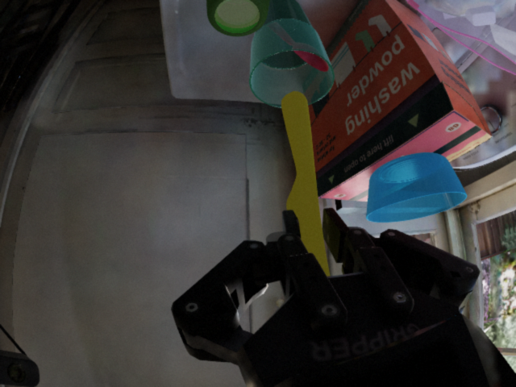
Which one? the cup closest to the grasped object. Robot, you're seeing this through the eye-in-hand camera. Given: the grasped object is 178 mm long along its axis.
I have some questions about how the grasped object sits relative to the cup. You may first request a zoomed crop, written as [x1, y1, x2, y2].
[200, 0, 380, 180]
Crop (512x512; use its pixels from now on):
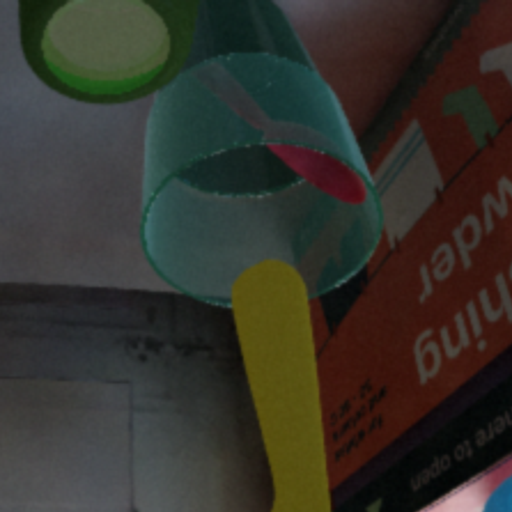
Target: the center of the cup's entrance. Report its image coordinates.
(262, 233)
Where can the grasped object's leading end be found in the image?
(267, 261)
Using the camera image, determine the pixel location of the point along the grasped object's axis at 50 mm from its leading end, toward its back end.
(284, 373)
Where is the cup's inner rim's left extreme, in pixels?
(148, 251)
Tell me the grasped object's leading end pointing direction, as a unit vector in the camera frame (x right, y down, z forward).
[-0.02, -0.91, 0.41]
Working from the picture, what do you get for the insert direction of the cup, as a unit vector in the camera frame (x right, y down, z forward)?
[-0.03, -0.94, 0.34]
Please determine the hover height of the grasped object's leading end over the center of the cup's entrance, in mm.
14 mm
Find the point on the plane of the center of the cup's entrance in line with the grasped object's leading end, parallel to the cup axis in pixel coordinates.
(263, 233)
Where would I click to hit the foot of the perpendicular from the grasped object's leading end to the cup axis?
(267, 261)
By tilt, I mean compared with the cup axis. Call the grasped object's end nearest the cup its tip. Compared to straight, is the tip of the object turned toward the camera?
No
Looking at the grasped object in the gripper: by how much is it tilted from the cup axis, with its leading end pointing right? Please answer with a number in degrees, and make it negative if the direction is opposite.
0
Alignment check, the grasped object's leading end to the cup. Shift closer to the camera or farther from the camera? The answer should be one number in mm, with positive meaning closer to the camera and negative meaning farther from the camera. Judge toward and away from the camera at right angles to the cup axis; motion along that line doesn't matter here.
0
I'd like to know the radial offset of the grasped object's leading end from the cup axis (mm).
0 mm
